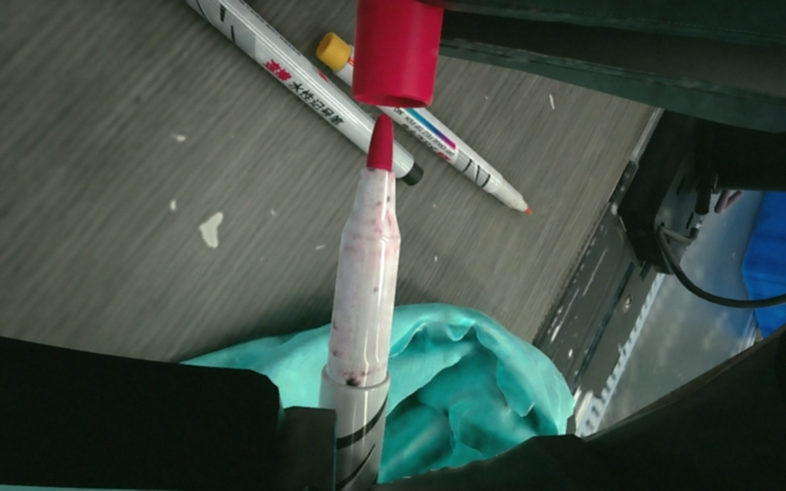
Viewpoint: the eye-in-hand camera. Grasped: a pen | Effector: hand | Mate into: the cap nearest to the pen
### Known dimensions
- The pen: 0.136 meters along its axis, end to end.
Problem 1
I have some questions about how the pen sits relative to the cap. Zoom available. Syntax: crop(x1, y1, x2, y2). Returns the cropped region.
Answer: crop(240, 30, 520, 310)
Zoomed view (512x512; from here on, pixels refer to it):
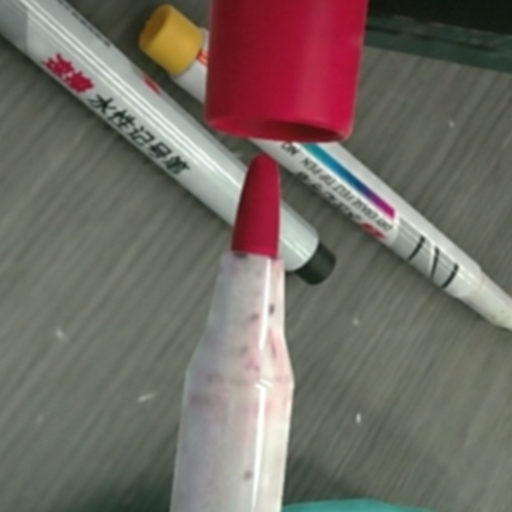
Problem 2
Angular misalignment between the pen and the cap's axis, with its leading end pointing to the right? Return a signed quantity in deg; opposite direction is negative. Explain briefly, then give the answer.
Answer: Leading end at [265, 154]
20 mm back along its center line: [234, 427]
If it were straight, that would be at [240, 427]
The difference has a component of 5.7 px to the left
At about 13.29 px/mm, that's 5.7 / 13.29 = 0.4 mm
Its back end leans asin(0.4 / 20) = 1° that way, so its leading end points to the right
Answer: 1
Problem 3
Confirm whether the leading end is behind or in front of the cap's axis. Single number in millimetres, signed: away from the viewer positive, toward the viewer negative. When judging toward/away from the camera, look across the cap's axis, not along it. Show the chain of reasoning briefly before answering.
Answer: Leading end at [265, 154], cap at [276, 131]
Gap along the axis ≈ 1.9 mm
Pushed straight in, it lands at [267, 126]
Its miss has a component of 4.2 px toward the viewer
Scale that way ≈ 2.2 px/mm
Offset = 4.2 / 2.2 = 1.9 mm
Answer: -1.9
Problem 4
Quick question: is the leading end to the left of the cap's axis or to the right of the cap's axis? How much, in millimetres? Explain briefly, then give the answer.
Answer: Leading end at [265, 154], cap at [276, 131]
Gap along the axis ≈ 1.9 mm
Pushed straight in, it lands at [267, 126]
Its miss has a component of 9.8 px to the left
Scale that way ≈ 13.96 px/mm
Offset = 9.8 / 13.96 = 0.7 mm
Answer: Left, 0.7 mm
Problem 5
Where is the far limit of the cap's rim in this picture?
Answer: [275, 140]
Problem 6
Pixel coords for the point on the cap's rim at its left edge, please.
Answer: [214, 124]
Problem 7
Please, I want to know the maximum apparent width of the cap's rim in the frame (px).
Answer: 125 px
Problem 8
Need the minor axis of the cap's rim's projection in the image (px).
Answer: 19 px
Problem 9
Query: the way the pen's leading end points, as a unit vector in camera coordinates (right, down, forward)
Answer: [0.12, -0.98, -0.17]
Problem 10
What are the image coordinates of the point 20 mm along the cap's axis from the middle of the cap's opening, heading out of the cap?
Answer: [252, 399]
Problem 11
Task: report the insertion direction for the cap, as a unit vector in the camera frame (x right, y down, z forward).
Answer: [0.10, -0.98, -0.17]
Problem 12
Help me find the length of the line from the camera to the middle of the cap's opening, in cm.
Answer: 6.0 cm
